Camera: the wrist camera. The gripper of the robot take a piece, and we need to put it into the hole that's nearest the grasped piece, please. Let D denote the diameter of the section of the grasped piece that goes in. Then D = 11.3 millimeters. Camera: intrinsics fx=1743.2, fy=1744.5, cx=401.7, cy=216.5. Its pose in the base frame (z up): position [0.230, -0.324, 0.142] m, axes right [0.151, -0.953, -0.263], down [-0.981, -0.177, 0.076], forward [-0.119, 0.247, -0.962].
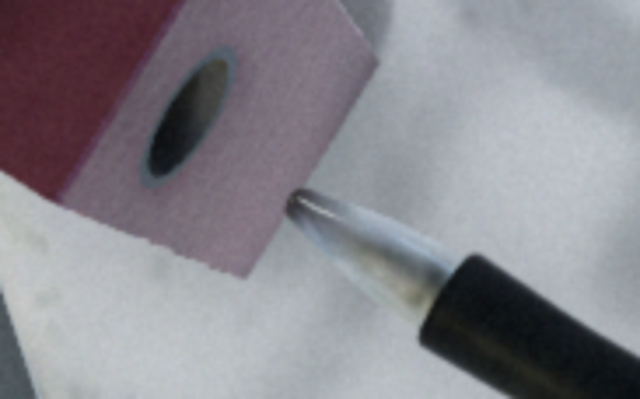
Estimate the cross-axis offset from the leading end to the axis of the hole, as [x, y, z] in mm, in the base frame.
[3.1, -1.2, 7.4]
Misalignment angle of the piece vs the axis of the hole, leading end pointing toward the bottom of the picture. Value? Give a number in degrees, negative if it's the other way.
0
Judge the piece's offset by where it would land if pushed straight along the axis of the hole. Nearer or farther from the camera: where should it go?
nearer
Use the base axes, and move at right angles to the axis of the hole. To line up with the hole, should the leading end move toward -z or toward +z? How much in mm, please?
7.4 mm +z
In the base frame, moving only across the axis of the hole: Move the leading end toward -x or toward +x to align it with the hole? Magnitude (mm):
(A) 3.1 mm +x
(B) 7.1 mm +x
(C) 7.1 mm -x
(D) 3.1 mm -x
A
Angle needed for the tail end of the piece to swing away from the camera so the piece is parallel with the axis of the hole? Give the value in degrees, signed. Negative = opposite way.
0
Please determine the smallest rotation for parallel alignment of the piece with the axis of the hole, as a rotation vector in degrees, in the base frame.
[0, 0, 1]
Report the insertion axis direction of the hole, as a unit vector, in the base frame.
[0.35, 0.94, 0.00]
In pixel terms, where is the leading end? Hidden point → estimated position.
(291, 199)
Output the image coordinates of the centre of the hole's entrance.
(189, 118)
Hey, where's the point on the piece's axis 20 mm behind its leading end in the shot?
(453, 300)
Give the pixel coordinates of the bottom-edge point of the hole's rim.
(153, 176)
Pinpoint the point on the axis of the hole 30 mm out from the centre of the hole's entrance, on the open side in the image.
(441, 272)
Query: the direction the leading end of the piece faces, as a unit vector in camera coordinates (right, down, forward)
[-0.84, -0.52, 0.18]
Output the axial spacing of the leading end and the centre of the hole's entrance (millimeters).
11.3
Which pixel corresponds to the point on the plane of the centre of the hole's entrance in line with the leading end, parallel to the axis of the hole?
(201, 144)
